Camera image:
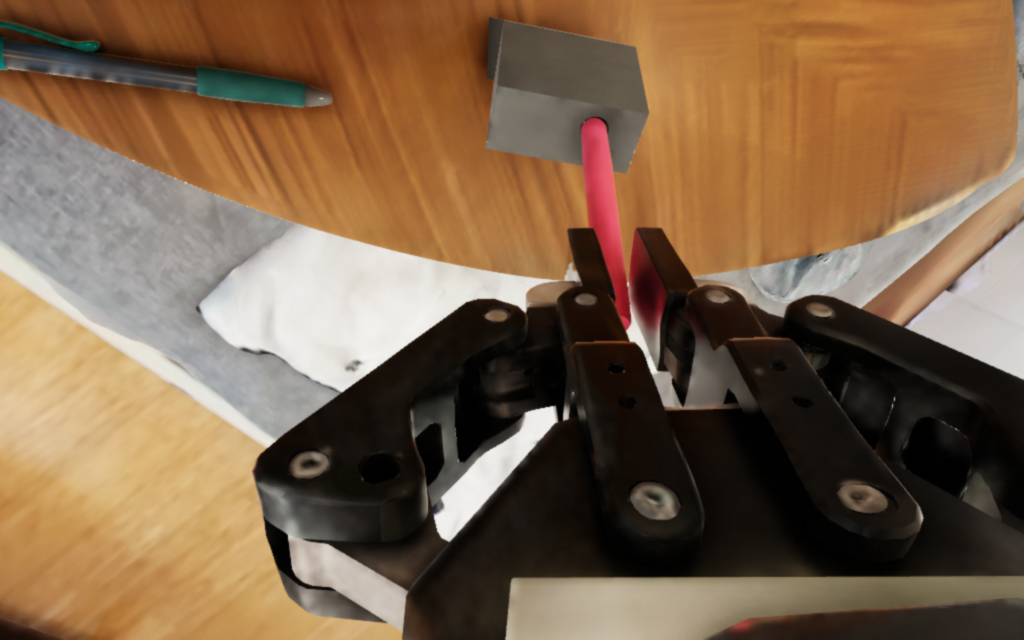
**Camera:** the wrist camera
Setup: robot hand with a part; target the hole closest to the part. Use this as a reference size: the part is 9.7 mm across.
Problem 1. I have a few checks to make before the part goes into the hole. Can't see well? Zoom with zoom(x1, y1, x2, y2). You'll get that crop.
zoom(530, 80, 650, 200)
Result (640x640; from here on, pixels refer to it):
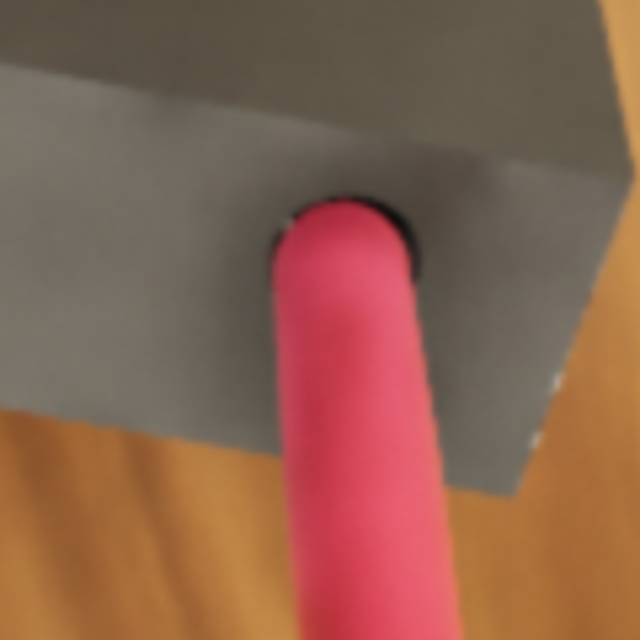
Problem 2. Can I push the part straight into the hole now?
No. Move the part 2.4 mm further from the camera. Then slide it straight in.
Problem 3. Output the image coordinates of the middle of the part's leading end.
(337, 245)
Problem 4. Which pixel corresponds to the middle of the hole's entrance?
(343, 265)
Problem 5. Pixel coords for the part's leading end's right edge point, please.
(397, 236)
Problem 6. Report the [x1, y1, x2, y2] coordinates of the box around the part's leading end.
[278, 191, 397, 296]
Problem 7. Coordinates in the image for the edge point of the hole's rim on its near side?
(337, 196)
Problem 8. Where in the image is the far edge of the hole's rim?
(349, 332)
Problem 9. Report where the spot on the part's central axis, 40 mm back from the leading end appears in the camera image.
(374, 595)
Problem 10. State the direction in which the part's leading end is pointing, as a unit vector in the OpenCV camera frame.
[0.03, -0.73, 0.68]
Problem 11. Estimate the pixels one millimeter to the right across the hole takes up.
14.8
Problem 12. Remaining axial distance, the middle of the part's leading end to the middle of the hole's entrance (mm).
1.3 mm
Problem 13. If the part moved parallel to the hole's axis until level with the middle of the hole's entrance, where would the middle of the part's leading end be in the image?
(336, 235)
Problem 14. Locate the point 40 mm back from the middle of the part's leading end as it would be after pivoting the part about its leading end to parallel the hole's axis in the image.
(370, 605)
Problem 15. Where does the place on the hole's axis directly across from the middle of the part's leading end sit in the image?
(344, 275)
